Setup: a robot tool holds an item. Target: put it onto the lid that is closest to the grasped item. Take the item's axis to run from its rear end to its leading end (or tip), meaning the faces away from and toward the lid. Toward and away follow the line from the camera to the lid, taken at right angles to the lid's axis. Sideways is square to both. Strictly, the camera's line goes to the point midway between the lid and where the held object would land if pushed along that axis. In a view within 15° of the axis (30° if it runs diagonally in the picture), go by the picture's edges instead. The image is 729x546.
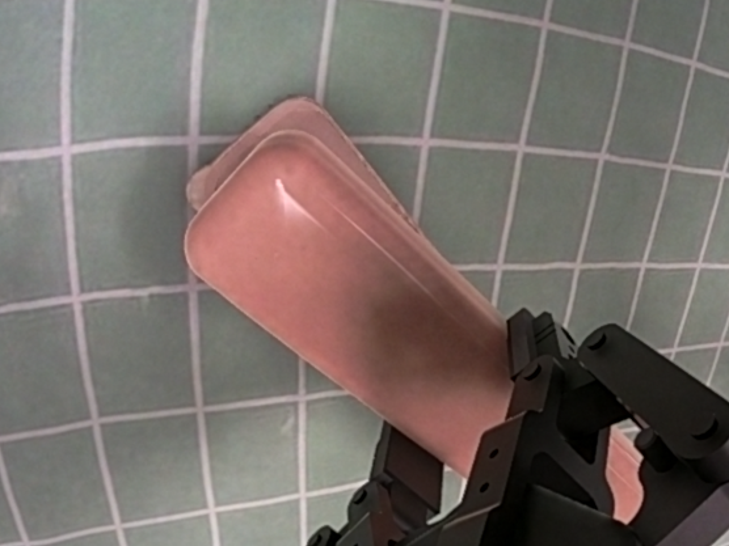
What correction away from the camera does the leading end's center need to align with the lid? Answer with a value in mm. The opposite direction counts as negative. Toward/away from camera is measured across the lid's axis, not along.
+3.7
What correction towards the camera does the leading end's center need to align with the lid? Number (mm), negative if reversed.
-3.7
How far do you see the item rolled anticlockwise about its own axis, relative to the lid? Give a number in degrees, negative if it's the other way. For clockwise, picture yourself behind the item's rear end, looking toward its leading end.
+8
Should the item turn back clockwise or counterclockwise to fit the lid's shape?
clockwise
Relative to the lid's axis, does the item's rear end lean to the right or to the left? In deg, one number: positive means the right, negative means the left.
-21
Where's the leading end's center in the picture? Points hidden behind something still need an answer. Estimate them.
(471, 376)
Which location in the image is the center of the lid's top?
(416, 329)
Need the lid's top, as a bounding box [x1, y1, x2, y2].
[188, 103, 560, 476]
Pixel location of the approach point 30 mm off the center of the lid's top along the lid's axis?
(452, 366)
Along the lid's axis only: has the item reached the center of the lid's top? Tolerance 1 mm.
no
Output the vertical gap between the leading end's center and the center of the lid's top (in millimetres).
44.8
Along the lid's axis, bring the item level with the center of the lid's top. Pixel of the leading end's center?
(414, 319)
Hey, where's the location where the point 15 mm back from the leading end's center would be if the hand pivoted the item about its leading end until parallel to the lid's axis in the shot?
(494, 399)
